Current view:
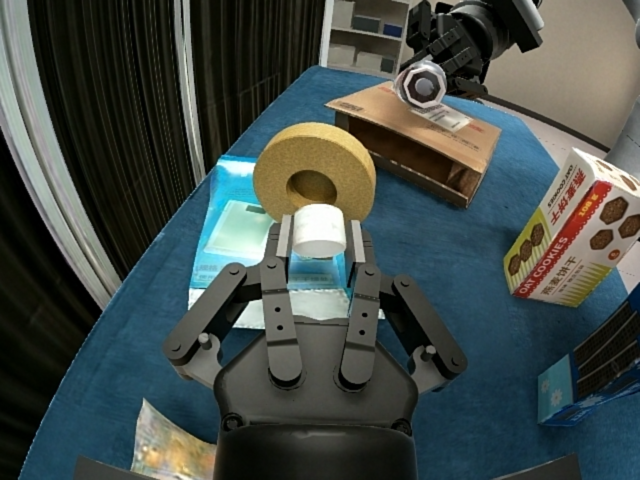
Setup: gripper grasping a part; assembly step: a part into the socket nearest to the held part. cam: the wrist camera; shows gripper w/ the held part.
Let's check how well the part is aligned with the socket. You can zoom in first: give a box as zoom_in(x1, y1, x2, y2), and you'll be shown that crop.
zoom_in(240, 120, 390, 270)
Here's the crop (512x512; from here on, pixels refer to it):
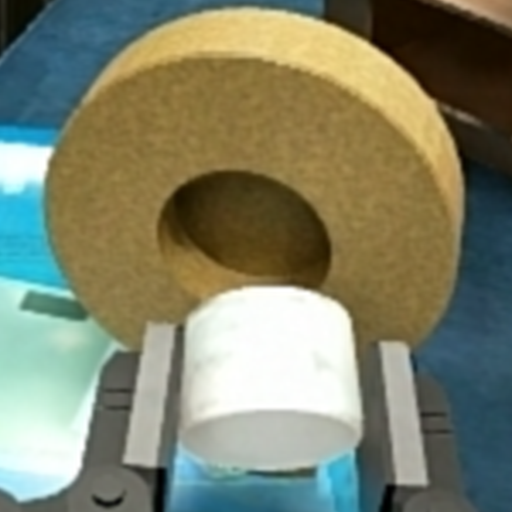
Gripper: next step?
Tilt the part's back end 17 deg left and 20 deg towards the camera, pivoting on its leading end. Move the part 9.8 mm left and 8.3 mm away from the camera. Then push it straight in.
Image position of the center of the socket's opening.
(243, 245)
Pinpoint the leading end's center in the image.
(268, 324)
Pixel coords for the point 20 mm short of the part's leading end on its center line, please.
(270, 424)
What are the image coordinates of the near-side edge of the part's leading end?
(292, 285)
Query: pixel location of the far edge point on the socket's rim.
(222, 309)
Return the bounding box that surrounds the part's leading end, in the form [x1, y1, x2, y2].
[185, 284, 350, 359]
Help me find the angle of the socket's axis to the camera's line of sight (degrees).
38 deg
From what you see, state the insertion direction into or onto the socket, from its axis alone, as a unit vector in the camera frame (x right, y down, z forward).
[0.19, -0.69, 0.69]
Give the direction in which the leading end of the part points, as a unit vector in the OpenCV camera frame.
[-0.02, -0.93, 0.38]
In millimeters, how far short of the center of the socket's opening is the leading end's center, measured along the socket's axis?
30.8 mm
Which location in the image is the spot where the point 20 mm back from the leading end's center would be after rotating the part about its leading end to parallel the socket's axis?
(245, 398)
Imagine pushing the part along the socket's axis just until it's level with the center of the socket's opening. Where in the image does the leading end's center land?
(297, 231)
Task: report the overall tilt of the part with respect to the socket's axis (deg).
26 deg
